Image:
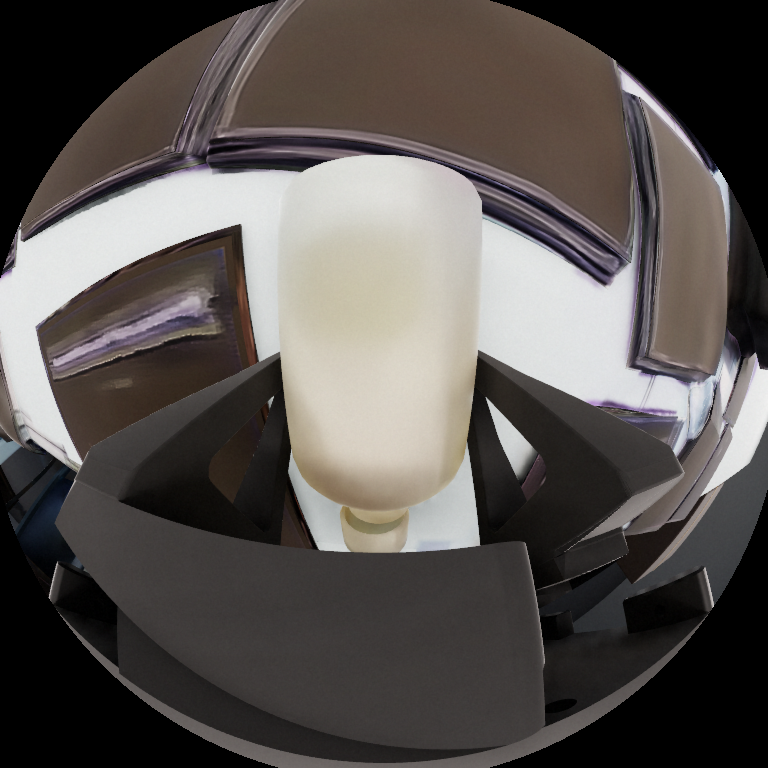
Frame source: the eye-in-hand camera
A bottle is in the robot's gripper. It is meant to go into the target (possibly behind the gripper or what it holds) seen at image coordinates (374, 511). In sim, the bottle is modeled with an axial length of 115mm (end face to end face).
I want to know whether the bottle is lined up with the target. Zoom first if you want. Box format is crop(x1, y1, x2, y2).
crop(250, 280, 550, 580)
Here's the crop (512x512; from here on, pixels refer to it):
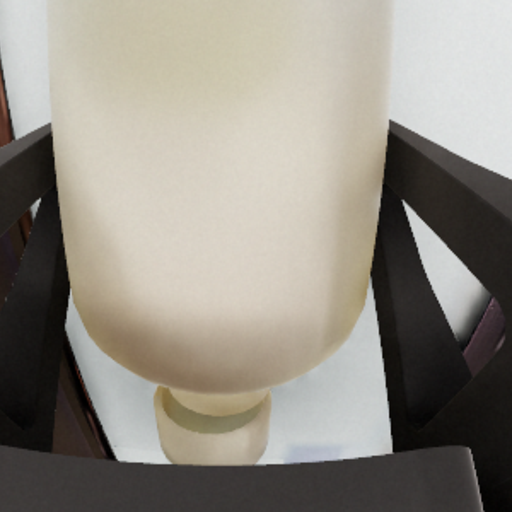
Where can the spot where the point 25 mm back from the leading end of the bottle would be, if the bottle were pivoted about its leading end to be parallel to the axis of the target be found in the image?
(217, 298)
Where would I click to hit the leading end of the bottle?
(219, 378)
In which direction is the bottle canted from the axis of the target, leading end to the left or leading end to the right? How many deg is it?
0.7° left
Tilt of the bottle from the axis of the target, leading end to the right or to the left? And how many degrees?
0.7° left
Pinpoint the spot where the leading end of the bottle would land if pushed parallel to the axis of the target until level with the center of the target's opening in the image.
(219, 394)
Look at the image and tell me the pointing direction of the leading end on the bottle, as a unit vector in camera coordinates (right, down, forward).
[-0.01, 0.94, 0.34]
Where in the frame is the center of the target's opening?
(212, 394)
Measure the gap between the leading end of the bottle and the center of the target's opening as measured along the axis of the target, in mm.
6
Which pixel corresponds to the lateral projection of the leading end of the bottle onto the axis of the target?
(212, 378)
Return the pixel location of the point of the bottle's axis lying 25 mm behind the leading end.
(219, 297)
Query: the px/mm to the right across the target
3.9
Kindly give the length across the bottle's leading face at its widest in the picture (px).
103
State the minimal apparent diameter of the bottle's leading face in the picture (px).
70
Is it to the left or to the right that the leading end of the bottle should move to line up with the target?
Left
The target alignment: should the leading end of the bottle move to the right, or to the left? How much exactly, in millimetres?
2 mm left
